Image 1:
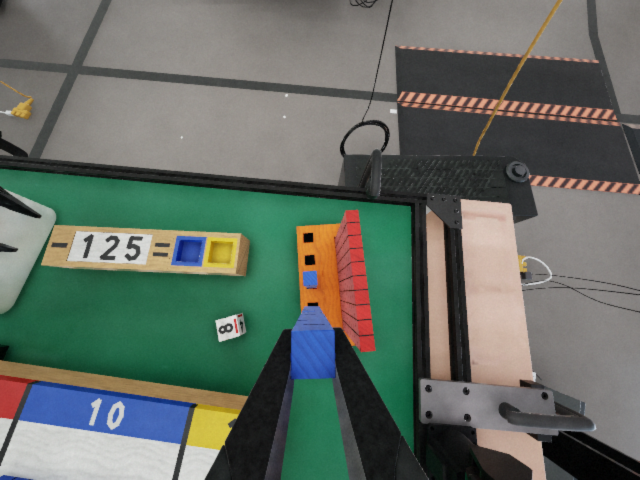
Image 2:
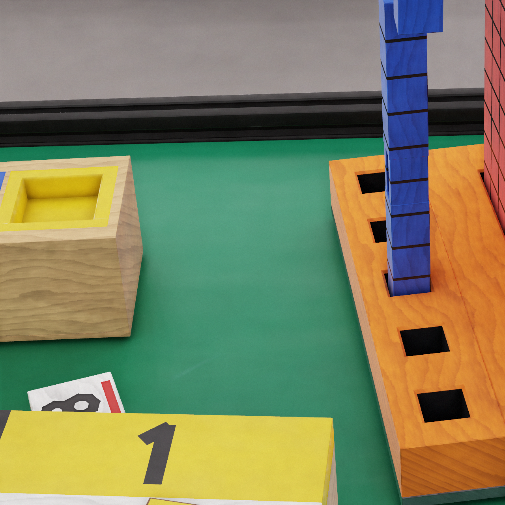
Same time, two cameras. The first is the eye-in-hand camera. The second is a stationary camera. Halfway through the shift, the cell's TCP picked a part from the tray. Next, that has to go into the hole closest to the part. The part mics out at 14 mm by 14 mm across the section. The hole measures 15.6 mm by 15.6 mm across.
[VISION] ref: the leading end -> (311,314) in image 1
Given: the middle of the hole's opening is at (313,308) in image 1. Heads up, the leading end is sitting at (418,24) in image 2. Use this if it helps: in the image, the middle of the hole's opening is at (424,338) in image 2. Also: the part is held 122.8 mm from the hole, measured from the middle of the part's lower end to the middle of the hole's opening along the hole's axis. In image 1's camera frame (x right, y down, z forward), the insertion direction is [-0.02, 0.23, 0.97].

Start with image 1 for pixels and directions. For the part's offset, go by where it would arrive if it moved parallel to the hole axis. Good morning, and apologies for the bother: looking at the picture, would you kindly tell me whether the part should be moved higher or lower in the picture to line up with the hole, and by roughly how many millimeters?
Lower, by 2.8 mm

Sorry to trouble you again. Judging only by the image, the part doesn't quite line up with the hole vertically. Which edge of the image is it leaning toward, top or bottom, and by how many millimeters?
Top, 2.8 mm

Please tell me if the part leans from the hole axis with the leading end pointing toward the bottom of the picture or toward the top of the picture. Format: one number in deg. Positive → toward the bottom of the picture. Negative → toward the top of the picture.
0

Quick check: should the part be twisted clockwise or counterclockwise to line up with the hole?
counterclockwise

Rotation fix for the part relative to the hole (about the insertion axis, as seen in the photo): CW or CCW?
CCW

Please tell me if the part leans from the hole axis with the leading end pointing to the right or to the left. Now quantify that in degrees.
left, 1°

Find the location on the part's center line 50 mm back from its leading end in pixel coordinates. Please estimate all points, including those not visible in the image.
(312,320)

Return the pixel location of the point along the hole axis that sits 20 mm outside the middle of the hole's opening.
(312,309)

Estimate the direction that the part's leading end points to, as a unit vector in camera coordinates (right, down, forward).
[-0.04, 0.24, 0.97]

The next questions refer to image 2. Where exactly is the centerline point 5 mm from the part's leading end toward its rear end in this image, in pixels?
(418,9)

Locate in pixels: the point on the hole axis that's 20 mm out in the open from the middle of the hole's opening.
(423,293)

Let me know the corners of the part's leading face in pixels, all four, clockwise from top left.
(393,15), (437,12), (443,32), (398,35)

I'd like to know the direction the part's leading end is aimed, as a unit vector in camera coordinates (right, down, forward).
[0.06, 0.83, 0.56]

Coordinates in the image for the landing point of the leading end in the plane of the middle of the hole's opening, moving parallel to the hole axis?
(423,334)

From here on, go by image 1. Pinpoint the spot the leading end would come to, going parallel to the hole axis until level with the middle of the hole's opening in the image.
(313,306)
